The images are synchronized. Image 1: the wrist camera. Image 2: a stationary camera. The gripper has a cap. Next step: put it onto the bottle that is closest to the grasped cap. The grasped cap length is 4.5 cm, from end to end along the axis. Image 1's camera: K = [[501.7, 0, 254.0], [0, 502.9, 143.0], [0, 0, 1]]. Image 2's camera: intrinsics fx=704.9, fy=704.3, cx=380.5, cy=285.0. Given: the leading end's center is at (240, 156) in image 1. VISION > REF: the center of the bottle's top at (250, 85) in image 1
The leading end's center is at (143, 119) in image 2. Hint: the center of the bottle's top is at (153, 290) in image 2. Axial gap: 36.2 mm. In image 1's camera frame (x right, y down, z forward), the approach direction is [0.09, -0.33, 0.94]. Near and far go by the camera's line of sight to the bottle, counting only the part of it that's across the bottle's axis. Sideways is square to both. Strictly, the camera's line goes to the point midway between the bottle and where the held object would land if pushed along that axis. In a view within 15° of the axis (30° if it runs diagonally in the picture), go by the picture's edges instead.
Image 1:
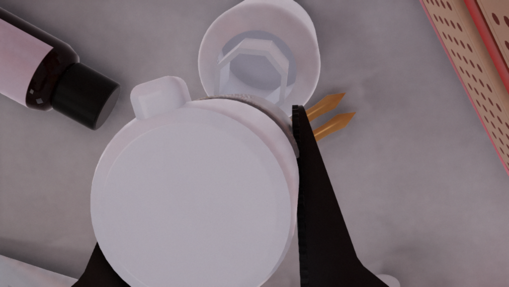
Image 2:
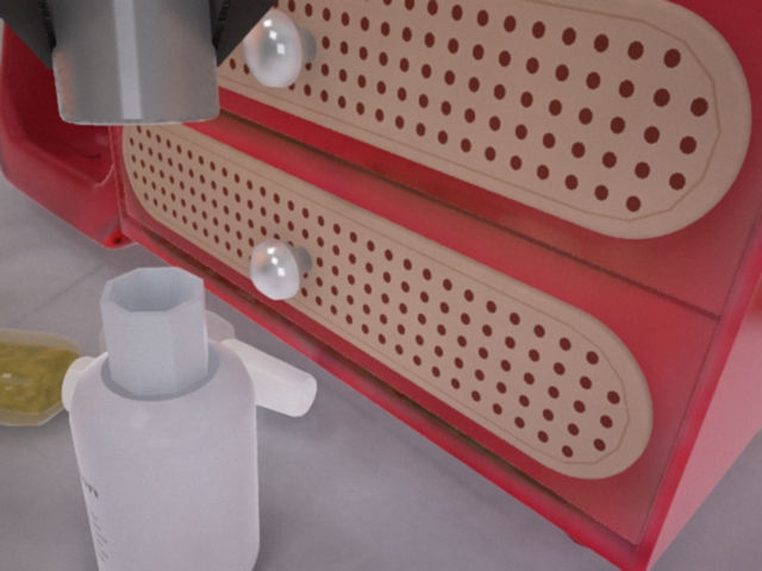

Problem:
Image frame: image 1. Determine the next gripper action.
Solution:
Tilt the cap's back end 5 degrees right and 12 degrees farther from the camera, pivoting on its leading end. Move the cap 4 mm left and 5 mm closer to the camera. Then push it straight on.
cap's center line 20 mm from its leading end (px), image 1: (224, 173)
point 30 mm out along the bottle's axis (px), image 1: (235, 117)
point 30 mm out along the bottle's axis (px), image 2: (137, 143)
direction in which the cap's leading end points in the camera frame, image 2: [0.00, 0.95, 0.30]
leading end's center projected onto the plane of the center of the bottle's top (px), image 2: (162, 305)
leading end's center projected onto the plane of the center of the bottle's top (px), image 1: (256, 108)
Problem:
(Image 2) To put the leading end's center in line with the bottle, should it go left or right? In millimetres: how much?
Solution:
1 mm left
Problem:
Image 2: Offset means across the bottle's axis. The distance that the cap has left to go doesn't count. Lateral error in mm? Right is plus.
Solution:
1 mm
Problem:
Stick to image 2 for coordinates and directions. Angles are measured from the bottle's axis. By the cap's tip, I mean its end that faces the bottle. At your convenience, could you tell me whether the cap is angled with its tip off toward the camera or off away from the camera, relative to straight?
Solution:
Toward
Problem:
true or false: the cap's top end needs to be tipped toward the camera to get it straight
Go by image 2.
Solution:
true
